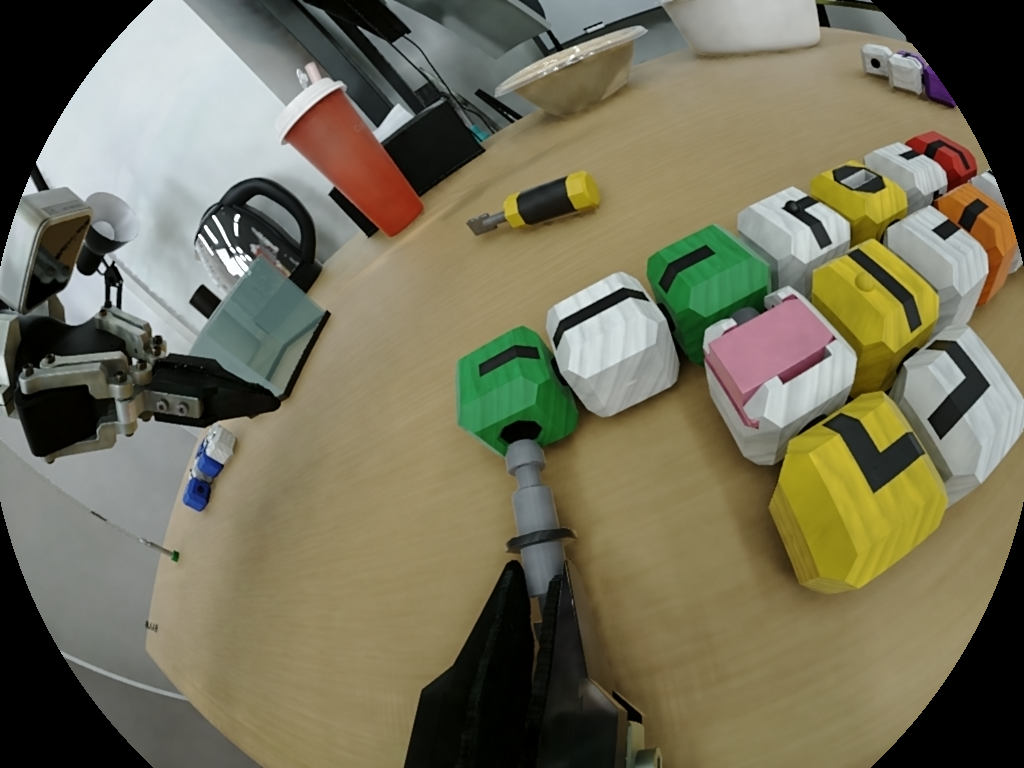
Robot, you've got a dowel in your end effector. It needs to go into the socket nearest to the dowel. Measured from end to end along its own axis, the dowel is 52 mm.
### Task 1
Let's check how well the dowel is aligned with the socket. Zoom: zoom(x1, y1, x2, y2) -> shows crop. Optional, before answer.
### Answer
zoom(440, 390, 620, 570)
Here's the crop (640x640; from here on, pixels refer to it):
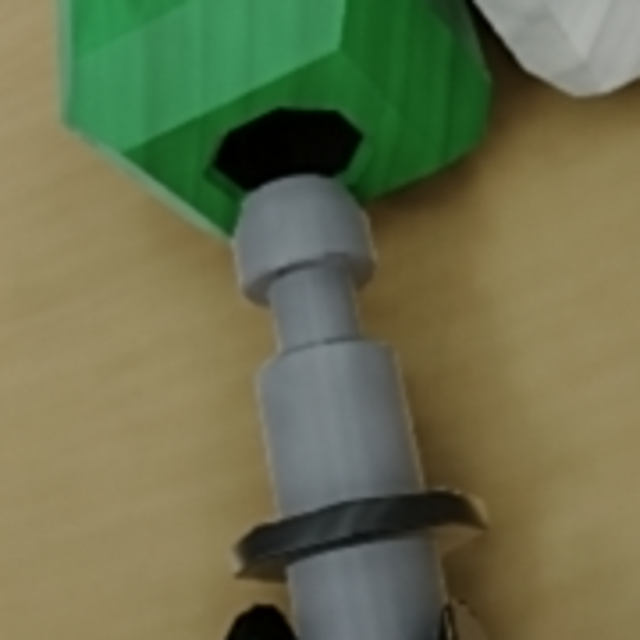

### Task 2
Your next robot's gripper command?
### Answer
Swing the dowel's tail end 6.8° toward the camera, pivoting on its leading end. Then push it straight in.
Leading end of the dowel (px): (293, 196)
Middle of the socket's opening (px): (288, 157)
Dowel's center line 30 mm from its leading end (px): (368, 597)
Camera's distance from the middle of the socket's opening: 9.7 cm
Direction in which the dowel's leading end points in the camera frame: [-0.15, -0.81, 0.57]
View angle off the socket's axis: 56.4°
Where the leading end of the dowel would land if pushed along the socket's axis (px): (286, 159)
